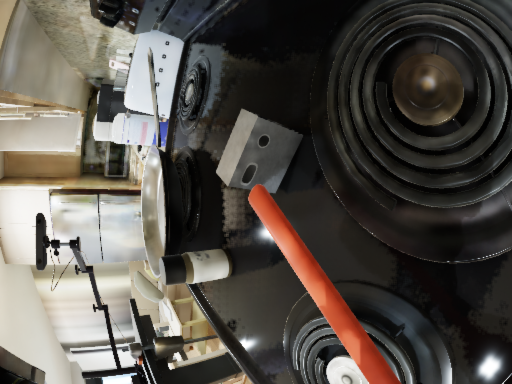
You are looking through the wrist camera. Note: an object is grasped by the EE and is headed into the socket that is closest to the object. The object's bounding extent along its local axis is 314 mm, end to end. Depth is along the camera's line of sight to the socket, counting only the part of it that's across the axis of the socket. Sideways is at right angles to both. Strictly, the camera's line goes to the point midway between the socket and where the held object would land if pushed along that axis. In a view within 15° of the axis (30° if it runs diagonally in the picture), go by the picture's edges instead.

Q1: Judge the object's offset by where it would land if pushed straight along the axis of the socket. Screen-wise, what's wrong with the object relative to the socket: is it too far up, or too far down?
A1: It's too far down on the screen.

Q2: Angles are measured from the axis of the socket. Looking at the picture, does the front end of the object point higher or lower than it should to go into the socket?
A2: higher

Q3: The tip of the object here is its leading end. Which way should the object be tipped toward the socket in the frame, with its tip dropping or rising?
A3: dropping

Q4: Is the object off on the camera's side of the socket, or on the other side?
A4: the camera's side
